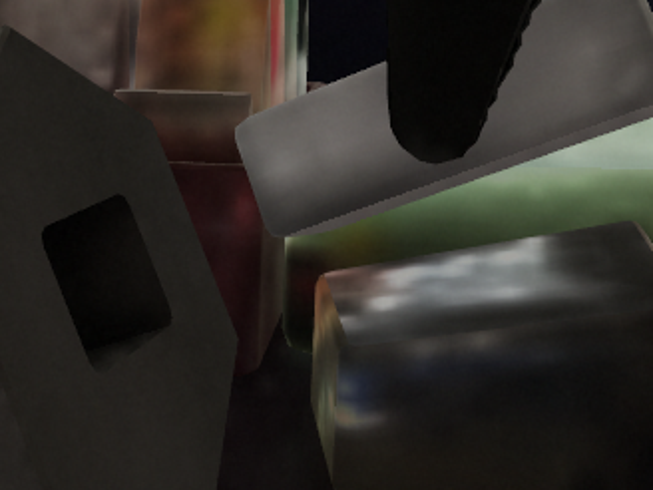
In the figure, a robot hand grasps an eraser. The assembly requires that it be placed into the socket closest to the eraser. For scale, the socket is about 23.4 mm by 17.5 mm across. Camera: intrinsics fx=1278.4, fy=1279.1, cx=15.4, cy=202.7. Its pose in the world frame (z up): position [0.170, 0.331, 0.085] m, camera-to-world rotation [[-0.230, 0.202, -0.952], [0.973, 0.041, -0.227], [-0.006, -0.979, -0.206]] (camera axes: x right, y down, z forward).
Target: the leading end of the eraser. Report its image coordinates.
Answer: [270, 183]

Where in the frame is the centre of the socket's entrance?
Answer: [110, 278]

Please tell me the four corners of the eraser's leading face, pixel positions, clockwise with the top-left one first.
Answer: [221, 126], [278, 130], [315, 236], [261, 243]

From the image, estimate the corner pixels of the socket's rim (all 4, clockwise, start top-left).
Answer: [36, 230], [124, 191], [175, 321], [95, 379]

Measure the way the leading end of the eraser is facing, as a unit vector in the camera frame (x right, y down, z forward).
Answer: [-0.79, 0.33, 0.52]

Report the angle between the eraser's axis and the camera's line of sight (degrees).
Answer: 70°

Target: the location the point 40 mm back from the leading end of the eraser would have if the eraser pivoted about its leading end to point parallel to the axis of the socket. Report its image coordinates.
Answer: [641, 50]

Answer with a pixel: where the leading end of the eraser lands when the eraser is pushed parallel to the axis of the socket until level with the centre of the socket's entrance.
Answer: [119, 237]

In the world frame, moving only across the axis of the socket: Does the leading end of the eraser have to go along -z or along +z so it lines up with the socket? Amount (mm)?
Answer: -z, 3.5 mm

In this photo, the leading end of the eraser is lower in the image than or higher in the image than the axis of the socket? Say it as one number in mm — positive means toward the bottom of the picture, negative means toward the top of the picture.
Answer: -4.3

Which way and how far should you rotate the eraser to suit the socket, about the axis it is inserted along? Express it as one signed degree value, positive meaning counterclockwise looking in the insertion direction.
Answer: +10°

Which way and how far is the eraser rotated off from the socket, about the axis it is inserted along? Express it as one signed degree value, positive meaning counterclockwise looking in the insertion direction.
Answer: -10°

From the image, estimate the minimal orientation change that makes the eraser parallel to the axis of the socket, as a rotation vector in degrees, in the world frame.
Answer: [-1, 0, 0]

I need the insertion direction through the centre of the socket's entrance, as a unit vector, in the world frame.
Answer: [-0.25, -0.88, -0.41]

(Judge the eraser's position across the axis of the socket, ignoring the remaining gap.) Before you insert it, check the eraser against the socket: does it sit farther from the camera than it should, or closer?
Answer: Farther

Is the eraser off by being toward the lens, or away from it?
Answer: Away from the lens, 5.6 mm.

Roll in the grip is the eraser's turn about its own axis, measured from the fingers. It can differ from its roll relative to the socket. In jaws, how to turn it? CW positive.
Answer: -8°

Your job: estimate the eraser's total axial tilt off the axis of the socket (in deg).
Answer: 1°
